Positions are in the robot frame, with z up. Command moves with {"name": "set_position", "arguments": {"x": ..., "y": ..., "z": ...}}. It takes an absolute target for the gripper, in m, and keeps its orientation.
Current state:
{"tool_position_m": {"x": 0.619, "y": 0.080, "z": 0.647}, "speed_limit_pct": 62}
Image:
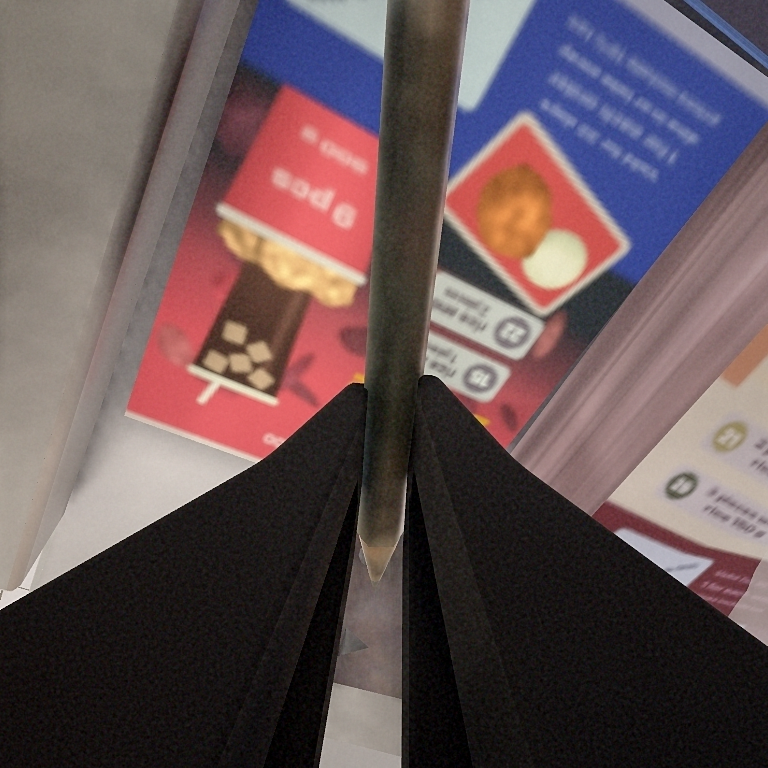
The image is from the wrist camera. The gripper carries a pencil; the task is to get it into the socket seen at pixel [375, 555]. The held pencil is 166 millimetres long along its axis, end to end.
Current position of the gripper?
{"x": 0.619, "y": 0.080, "z": 0.647}
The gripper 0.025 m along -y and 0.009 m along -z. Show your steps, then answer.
Now at {"x": 0.619, "y": 0.080, "z": 0.647}
Move by {"x": 0.000, "y": -0.025, "z": -0.009}
x: 0.619 + 0.000 = 0.619
y: 0.080 - 0.025 = 0.055
z: 0.647 - 0.009 = 0.638
Answer: {"name": "set_position", "arguments": {"x": 0.619, "y": 0.055, "z": 0.638}}
